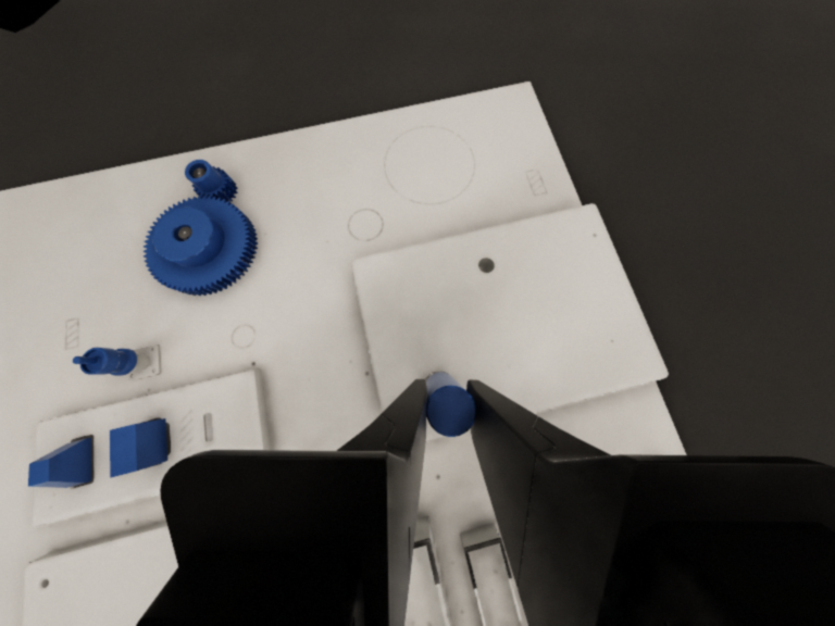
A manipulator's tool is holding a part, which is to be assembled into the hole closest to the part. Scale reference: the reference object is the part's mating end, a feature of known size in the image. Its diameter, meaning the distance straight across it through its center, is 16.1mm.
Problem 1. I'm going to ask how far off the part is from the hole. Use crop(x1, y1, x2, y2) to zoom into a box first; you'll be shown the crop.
crop(370, 330, 480, 440)
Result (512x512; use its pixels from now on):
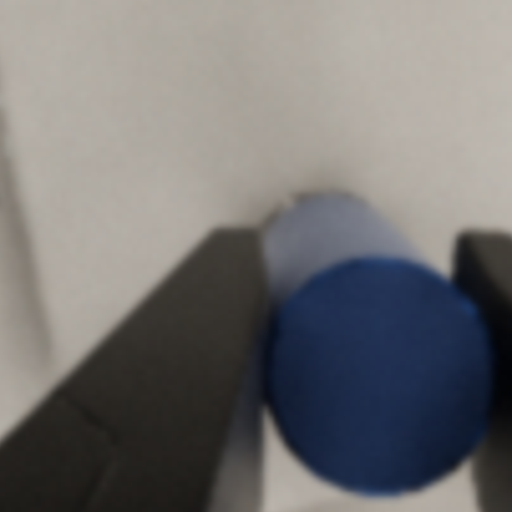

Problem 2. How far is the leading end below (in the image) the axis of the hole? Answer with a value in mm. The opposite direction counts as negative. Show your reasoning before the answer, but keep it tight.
Leading end at [331, 270], hole at [326, 266]
Gap along the axis ≈ 7.6 mm
Pushed straight in, it lands at [326, 267]
Its miss has a component of 1.1 px toward the bottom of the picture
Scale that way ≈ 9.24 px/mm
Offset = 1.1 / 9.24 = 0.1 mm
=> 0.1

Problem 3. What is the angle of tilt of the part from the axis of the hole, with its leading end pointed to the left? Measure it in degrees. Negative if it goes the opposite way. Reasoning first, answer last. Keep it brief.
Leading end at [331, 270]
50 mm back along its center line: [380, 374]
If it were straight, that would be at [386, 304]
The difference has a component of 6.8 px to the left
At about 14.6 px/mm, that's 6.8 / 14.6 = 0.5 mm
Its tail end leans asin(0.5 / 50) = 1° that way, so its leading end points to the right
=> -1

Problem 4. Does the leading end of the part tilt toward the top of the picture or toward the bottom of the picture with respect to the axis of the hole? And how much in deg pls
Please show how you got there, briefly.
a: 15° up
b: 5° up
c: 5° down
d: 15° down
Leading end at [331, 270]
50 mm back along its center line: [380, 374]
If it were straight, that would be at [386, 304]
The difference has a component of 69.9 px toward the bottom of the picture
At about 15.26 px/mm, that's 69.9 / 15.26 = 4.6 mm
Its tail end leans asin(4.6 / 50) = 5° that way, so its leading end points toward the top of the picture
=> b
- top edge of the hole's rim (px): [325, 188]
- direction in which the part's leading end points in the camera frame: [0.02, 0.12, 0.99]
